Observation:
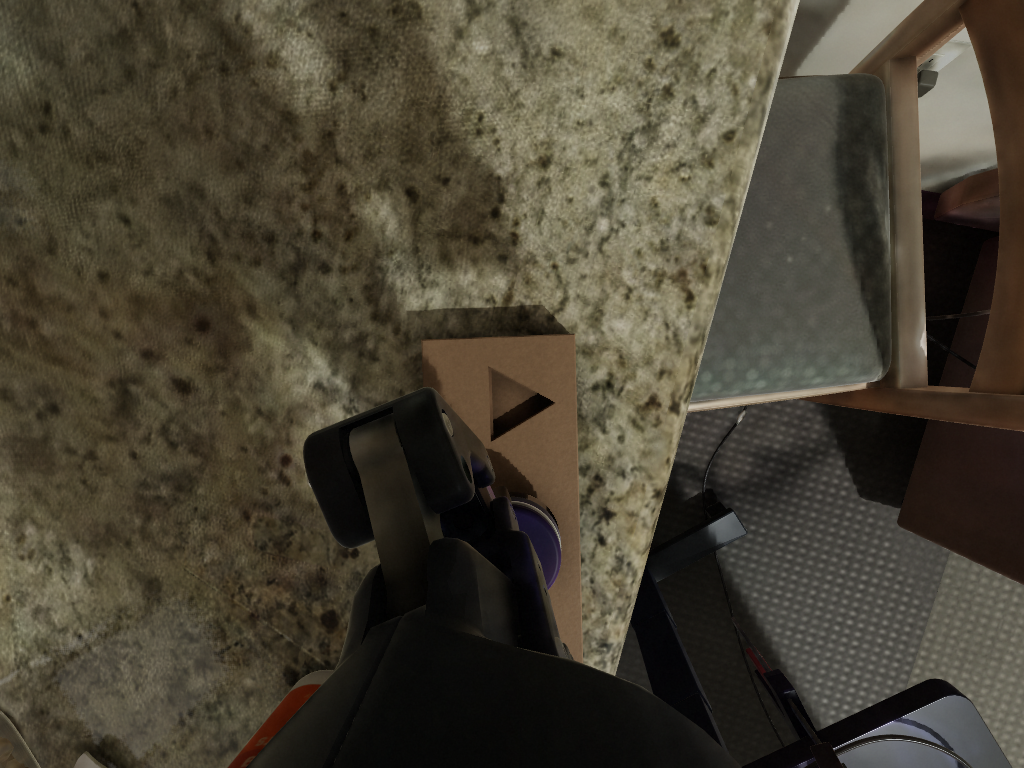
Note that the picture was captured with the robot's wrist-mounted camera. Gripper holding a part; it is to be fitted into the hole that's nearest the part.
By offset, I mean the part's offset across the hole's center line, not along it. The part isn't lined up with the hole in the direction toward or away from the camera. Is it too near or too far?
Too near
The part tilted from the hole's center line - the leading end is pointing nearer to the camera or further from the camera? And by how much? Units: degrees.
further, 1°
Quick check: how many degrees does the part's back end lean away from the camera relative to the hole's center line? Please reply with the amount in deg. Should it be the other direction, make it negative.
-1
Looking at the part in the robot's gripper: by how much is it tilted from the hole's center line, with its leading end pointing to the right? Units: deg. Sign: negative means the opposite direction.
0
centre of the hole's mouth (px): (515, 535)
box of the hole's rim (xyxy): [472, 492, 559, 578]
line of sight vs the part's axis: 23°
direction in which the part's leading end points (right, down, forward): [0.10, -0.03, 0.99]
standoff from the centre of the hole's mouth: 14.2 mm
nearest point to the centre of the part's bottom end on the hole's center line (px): (512, 548)
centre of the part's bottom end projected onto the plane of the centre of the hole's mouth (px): (517, 529)
